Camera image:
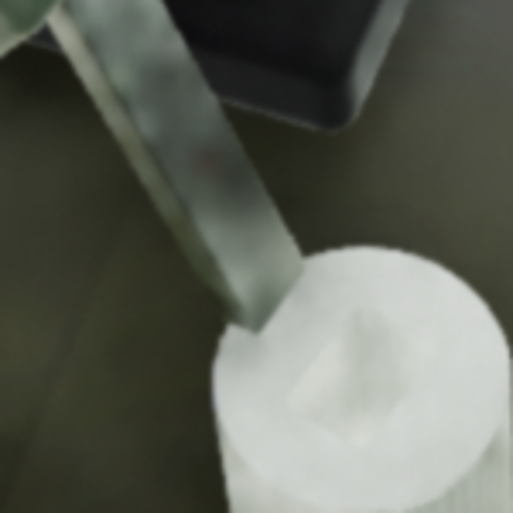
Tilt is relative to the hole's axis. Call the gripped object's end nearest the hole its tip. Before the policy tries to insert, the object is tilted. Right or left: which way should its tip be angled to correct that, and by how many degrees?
Left, 15 degrees

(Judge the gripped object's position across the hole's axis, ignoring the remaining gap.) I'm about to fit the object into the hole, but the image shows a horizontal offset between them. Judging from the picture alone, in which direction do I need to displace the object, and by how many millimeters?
Right, 7.0 mm.

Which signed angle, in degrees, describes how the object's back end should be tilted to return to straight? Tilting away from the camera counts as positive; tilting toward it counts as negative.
-8°

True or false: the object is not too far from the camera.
False
